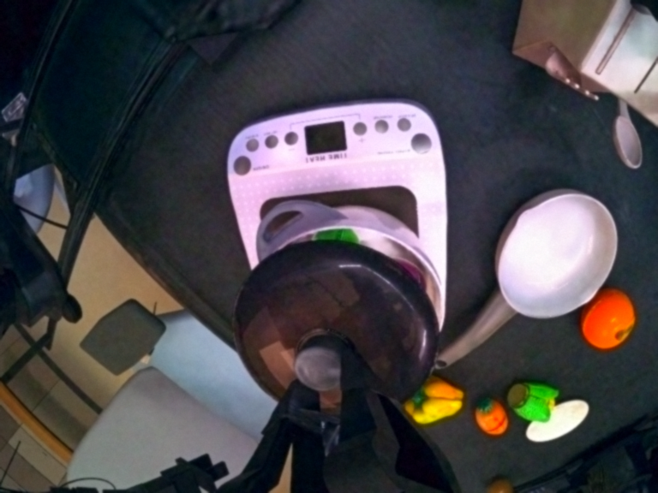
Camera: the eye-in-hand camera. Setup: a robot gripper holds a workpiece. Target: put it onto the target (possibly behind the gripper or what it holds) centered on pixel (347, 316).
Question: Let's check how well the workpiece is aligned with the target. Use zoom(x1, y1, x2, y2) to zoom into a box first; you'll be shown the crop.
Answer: zoom(190, 163, 520, 493)
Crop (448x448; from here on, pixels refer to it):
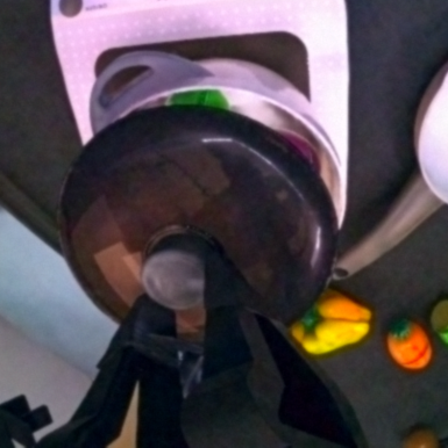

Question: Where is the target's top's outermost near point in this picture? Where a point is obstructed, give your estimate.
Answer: [238, 88]

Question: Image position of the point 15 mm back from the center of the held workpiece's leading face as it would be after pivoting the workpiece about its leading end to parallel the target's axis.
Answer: [185, 271]

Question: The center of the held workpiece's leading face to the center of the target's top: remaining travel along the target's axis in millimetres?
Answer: 24 mm

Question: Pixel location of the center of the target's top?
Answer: [213, 208]

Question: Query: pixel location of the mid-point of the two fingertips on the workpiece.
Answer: [188, 277]

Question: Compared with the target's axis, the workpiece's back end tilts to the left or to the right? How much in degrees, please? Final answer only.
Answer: left, 3 degrees

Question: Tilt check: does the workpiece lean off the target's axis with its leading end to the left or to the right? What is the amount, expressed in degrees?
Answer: right, 3 degrees

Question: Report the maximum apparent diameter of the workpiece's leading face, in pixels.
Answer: 279 px

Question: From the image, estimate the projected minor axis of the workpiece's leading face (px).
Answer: 236 px

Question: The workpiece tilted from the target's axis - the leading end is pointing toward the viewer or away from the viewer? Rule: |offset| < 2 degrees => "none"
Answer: away

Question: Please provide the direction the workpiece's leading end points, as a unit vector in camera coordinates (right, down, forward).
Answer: [0.19, -0.24, 0.95]

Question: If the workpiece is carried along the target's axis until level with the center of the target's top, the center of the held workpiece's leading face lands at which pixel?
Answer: [200, 208]

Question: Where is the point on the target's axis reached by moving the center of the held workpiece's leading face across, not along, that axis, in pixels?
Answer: [206, 244]

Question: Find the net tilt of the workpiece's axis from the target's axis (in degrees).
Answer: 12 degrees
